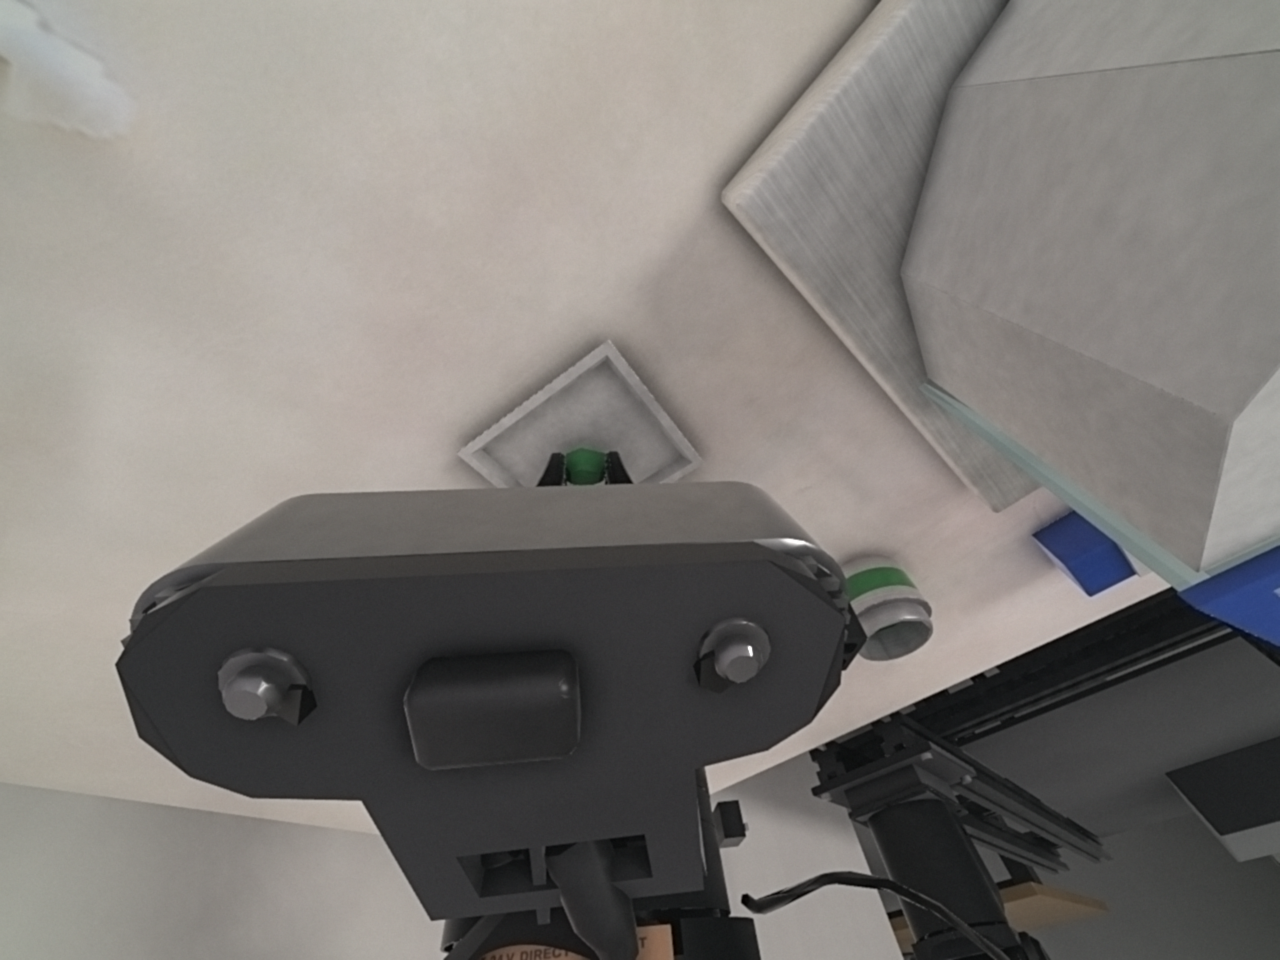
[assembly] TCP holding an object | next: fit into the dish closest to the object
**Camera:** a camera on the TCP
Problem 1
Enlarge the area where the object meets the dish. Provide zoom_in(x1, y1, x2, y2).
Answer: zoom_in(370, 260, 760, 650)
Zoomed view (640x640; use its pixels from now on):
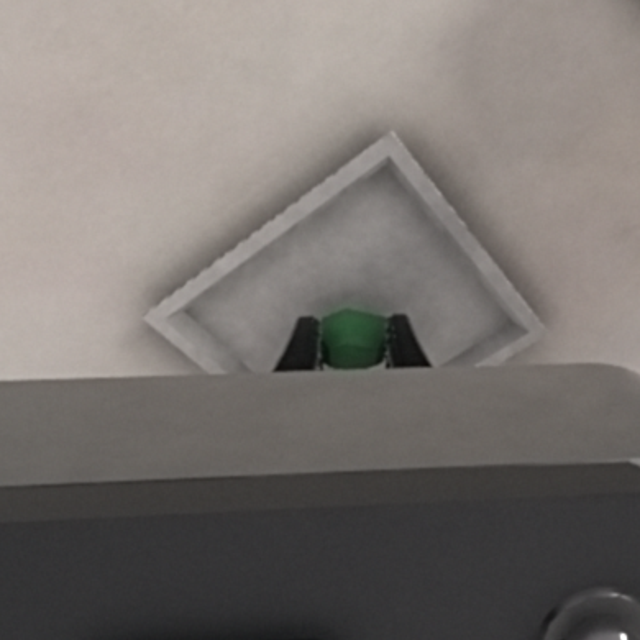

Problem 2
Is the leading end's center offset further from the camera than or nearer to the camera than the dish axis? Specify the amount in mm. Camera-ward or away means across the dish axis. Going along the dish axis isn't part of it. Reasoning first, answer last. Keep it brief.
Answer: Leading end at (352, 326), dish at (352, 326)
Gap along the axis ≈ 4.6 mm
Pushed straight in, it lands at (352, 317)
Its miss has a component of 9.3 px nearer to the camera
Scale that way ≈ 3.01 px/mm
Offset = 9.3 / 3.01 = 3.1 mm
=> nearer, 3.1 mm
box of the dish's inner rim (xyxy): [164, 156, 528, 455]
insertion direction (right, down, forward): [-0.09, -0.60, 0.79]
